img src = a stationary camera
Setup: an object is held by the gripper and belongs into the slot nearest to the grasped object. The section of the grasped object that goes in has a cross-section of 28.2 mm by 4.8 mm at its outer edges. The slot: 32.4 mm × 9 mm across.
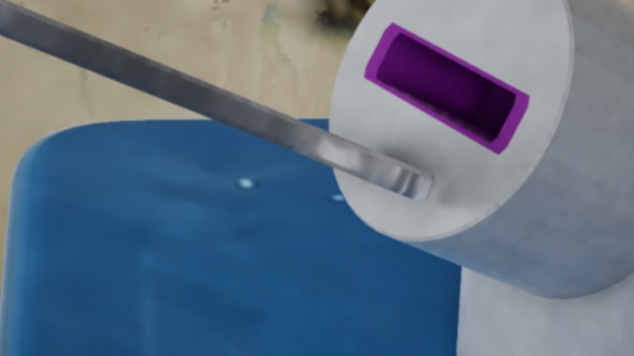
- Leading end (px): [400, 177]
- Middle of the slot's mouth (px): [443, 86]
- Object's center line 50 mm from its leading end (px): [173, 85]
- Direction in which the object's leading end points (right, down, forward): [0.71, 0.27, 0.65]
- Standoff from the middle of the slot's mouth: 1.7 mm
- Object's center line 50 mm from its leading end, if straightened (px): [179, 81]
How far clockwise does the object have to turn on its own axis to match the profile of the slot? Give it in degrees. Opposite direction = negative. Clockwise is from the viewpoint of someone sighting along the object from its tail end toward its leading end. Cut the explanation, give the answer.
6
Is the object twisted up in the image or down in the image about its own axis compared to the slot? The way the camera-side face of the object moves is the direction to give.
Up
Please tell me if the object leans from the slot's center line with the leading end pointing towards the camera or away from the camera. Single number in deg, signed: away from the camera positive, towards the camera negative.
-1
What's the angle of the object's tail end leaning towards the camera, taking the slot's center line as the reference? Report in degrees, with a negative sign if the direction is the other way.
-1
